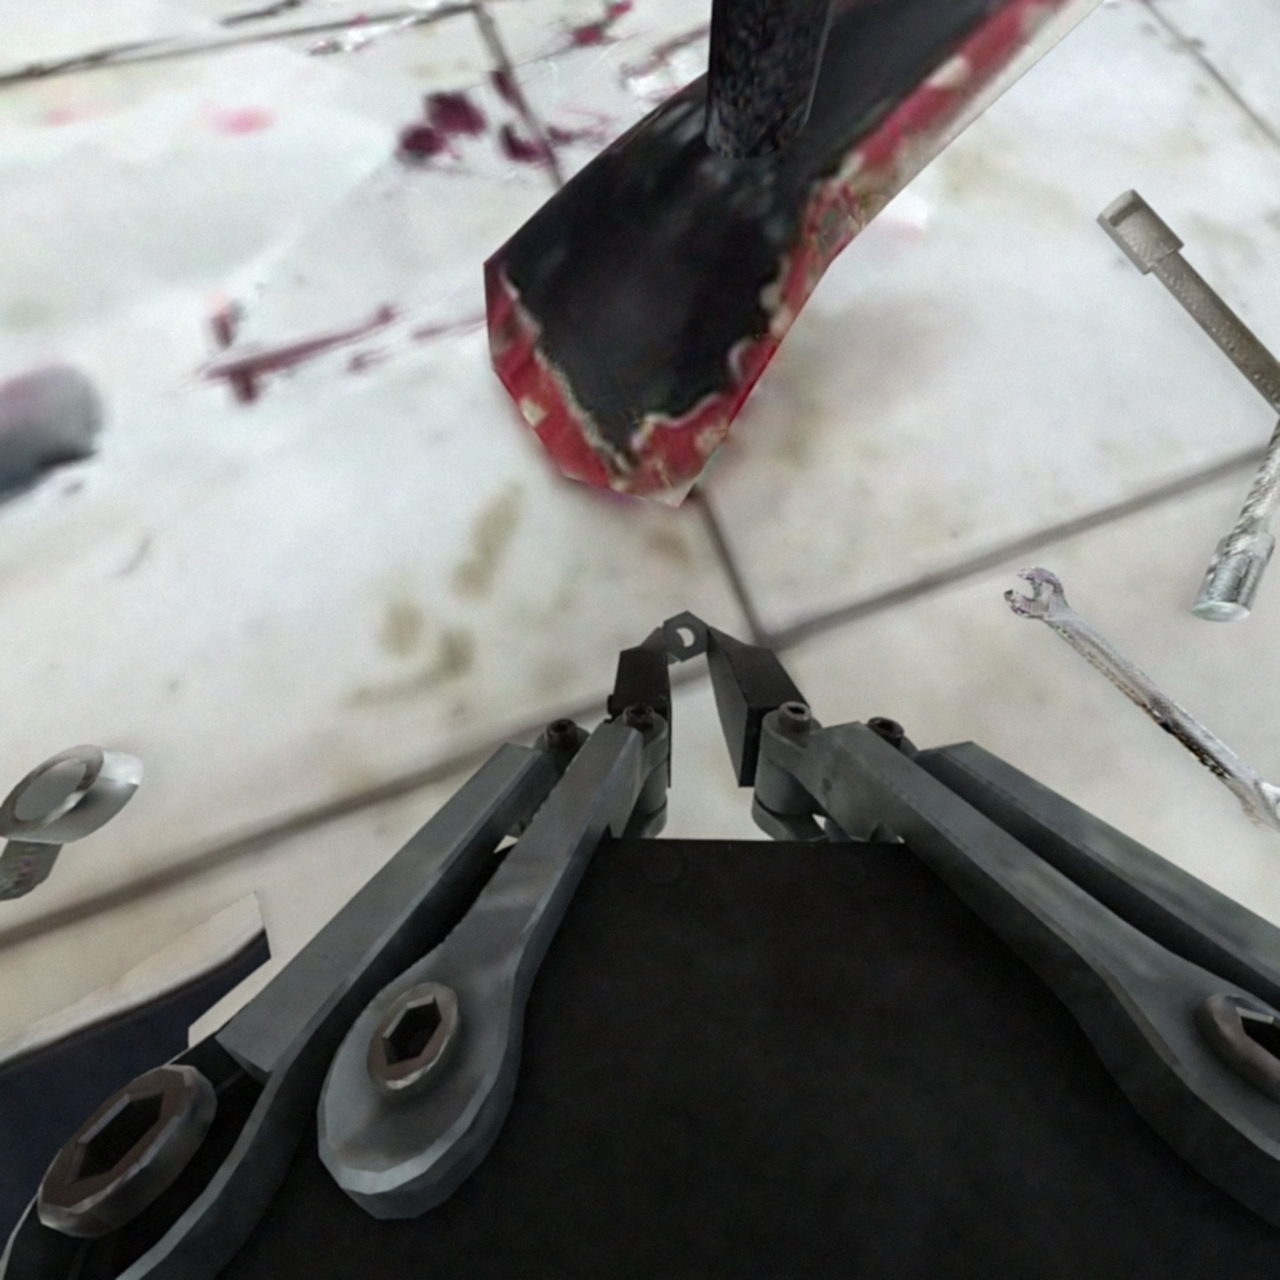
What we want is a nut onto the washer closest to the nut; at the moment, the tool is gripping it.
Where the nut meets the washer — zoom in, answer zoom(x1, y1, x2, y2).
zoom(630, 600, 740, 710)
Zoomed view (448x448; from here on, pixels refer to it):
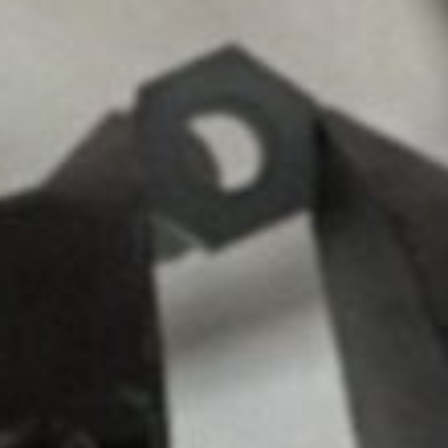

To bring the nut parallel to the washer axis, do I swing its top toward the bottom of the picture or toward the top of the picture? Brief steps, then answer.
Leading end at (217, 156)
10 mm back along its center line: (227, 141)
If it were straight, that would be at (235, 131)
The difference has a component of 10.4 px toward the bottom of the picture
At about 12.34 px/mm, that's 10.4 / 12.34 = 0.8 mm
Its top leans asin(0.8 / 10) = 5° that way, so its leading end points toward the top of the picture
So: up

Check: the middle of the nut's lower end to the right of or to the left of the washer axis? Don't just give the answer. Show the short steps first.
Leading end at (217, 156), washer at (145, 186)
Gap along the axis ≈ 25.3 mm
Pushed straight on, it lands at (180, 207)
Its miss has a component of 34.5 px to the right
Scale that way ≈ 9.81 px/mm
Offset = 34.5 / 9.81 = 3.5 mm
So: right

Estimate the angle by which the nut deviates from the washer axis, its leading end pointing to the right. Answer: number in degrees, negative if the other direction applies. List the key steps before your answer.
Leading end at (217, 156)
10 mm back along its center line: (227, 141)
If it were straight, that would be at (235, 131)
The difference has a component of 7.9 px to the left
At about 12.57 px/mm, that's 7.9 / 12.57 = 0.6 mm
Its top leans asin(0.6 / 10) = 3° that way, so its leading end points to the right
So: 3

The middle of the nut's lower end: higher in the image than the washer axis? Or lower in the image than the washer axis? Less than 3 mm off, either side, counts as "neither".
neither

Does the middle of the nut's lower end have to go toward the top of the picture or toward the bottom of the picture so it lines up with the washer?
up
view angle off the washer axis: 12 deg
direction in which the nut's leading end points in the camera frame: [0.03, 0.12, 0.99]
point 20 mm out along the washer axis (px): (168, 145)
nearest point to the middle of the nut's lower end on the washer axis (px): (175, 132)
